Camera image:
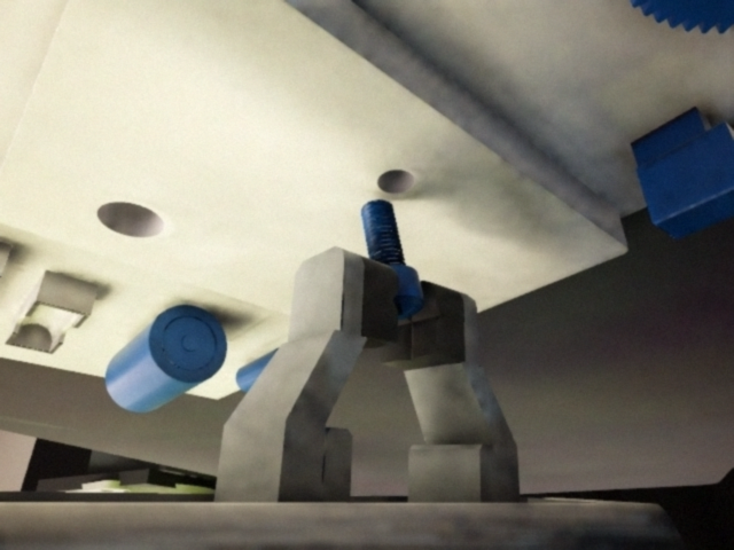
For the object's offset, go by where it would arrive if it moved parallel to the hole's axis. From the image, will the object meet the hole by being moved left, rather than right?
No

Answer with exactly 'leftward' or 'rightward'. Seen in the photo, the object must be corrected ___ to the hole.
rightward

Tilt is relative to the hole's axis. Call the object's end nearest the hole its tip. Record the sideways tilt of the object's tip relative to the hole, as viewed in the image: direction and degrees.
Left, 8°

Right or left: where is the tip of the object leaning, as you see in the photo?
left

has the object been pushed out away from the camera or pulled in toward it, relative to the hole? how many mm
pushed out away from the camera, 3.4 mm

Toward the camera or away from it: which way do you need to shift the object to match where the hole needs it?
Toward

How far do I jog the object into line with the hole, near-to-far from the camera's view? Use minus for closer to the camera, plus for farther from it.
-3.4 mm
